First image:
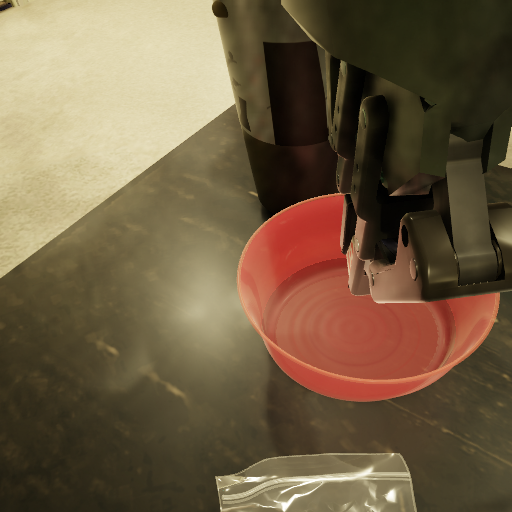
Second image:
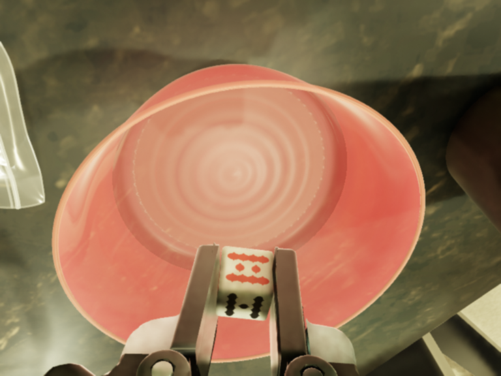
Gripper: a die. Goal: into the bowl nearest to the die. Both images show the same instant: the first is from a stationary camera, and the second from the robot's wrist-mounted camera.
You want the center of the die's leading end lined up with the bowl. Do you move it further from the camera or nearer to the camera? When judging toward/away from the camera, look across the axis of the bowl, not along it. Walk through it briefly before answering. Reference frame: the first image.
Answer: The first image: leading end at (364, 268), bowl at (362, 270)
The second image: leading end at (245, 262), bowl at (249, 255)
Let g be the gap along the axis, d the offset away from the first image's camera, and s the offset to the right in the first image
s ≈ 0.5 mm
In the first image it looks 0.8 mm out along the axis: 0.69 g + 0.72 d = 0.8
In the second image it looks -1.7 mm across the axis (right is positive): 0.87 d - 0.49 s = -1.7
Solving: g = 2.9 mm, d = -1.7 mm
Final answer: Further
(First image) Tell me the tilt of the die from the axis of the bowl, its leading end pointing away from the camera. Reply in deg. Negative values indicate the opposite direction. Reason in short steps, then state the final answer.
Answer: Leading end at (364, 268)
10 mm back along its center line: (369, 256)
If it were straight, that would be at (365, 253)
The difference has a component of 2.3 px nearer to the camera
At about 1.57 px/mm, that's 2.3 / 1.57 = 1.5 mm
Its back end leans asin(1.5 / 10) = 9° that way, so its leading end points further from the camera
Final answer: +9
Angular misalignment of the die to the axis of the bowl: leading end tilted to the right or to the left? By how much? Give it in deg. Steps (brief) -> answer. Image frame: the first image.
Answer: Leading end at (364, 268)
10 mm back along its center line: (369, 256)
If it were straight, that would be at (365, 253)
The difference has a component of 4.5 px to the right
At about 2.29 px/mm, that's 4.5 / 2.29 = 2.0 mm
Its back end leans asin(2.0 / 10) = 12° that way, so its leading end points to the left
Final answer: 12 deg left
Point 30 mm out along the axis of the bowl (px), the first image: (367, 222)
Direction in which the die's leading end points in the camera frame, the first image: [-0.08, 0.56, 0.82]
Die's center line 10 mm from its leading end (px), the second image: (243, 289)
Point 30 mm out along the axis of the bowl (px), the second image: (267, 333)
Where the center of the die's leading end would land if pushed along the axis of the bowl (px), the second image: (244, 255)
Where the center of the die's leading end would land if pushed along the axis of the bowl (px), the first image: (363, 273)
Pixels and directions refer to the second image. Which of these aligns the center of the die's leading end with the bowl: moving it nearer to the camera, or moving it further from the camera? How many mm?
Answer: 0.4 mm further
